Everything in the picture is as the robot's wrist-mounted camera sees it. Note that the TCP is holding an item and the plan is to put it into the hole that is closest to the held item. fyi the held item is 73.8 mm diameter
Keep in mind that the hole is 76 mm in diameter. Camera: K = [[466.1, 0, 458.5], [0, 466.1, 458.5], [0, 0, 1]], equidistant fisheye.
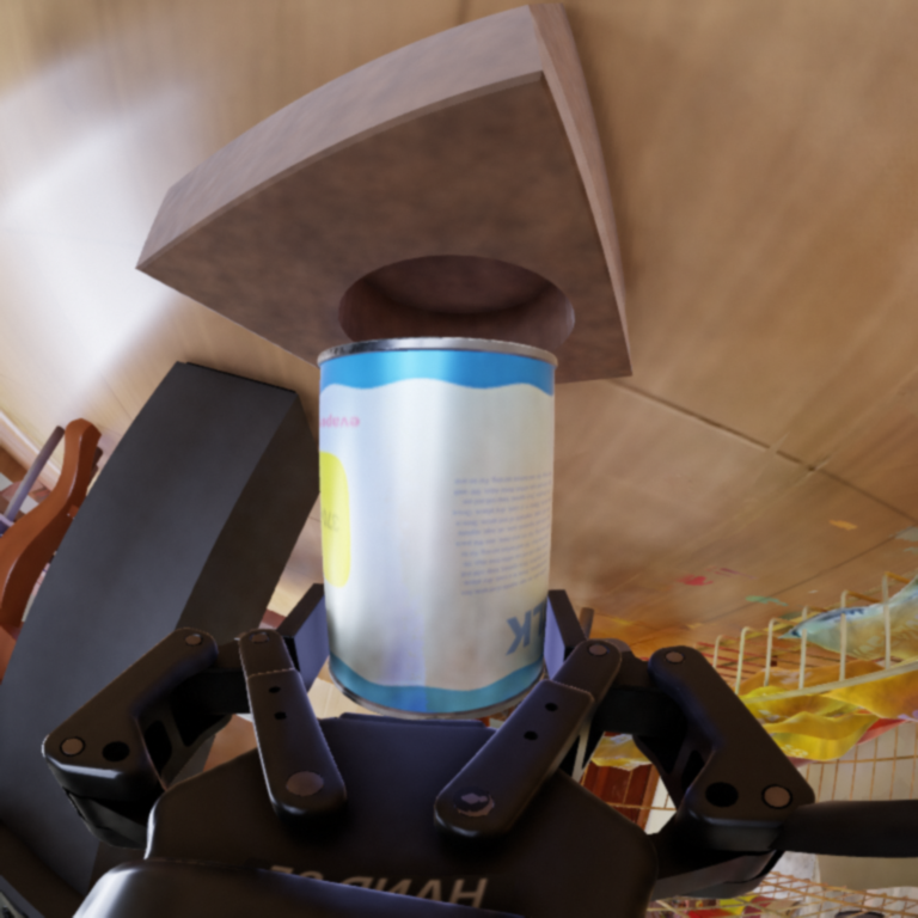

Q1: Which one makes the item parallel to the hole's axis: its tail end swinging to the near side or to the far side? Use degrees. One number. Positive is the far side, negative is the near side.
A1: -16
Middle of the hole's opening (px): (455, 326)
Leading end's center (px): (437, 359)
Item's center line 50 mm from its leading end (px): (436, 518)
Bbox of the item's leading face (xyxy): [317, 336, 557, 373]
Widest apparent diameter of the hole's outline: 237 px
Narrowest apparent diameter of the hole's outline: 117 px
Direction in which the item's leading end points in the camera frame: [0.01, -1.00, -0.07]
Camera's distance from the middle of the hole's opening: 15.3 cm
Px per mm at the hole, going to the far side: 1.5
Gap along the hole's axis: 12.4 mm
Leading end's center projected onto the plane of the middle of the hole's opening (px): (439, 324)
